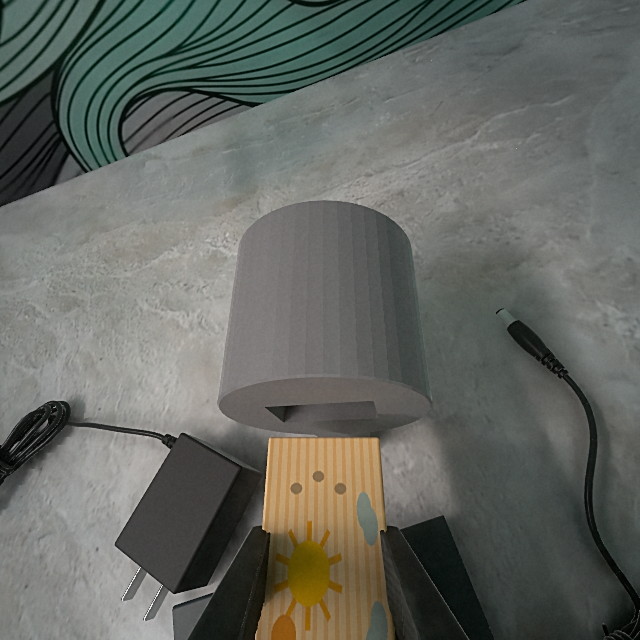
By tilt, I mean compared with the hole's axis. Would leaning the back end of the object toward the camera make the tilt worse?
Yes
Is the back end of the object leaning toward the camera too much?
Yes
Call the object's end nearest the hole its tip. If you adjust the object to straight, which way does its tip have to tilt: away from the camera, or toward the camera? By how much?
Toward the camera, 4 degrees
